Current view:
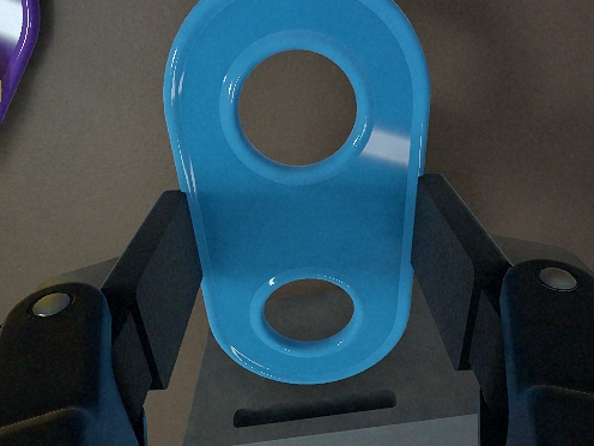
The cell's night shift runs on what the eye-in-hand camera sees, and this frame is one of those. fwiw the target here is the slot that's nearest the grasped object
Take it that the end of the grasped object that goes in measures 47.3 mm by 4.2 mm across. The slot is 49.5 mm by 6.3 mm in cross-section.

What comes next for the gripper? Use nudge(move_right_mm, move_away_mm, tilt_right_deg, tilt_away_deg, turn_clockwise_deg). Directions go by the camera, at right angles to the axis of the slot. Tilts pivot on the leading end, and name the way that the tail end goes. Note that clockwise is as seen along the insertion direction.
nudge(-1.8, -0.5, -6, 1, 0)
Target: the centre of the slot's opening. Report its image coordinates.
(313, 408)
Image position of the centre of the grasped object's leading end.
(313, 380)
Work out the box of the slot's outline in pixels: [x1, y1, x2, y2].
[231, 388, 398, 428]
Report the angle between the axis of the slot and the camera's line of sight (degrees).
37
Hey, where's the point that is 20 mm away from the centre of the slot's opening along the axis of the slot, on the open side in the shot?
(302, 361)
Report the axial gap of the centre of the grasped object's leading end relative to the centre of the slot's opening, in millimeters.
11
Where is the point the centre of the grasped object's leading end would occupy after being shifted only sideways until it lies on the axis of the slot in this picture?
(307, 383)
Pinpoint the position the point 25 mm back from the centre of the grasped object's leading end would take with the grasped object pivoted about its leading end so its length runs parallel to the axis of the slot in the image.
(298, 315)
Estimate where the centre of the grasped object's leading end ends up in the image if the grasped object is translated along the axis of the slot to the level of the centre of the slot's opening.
(319, 405)
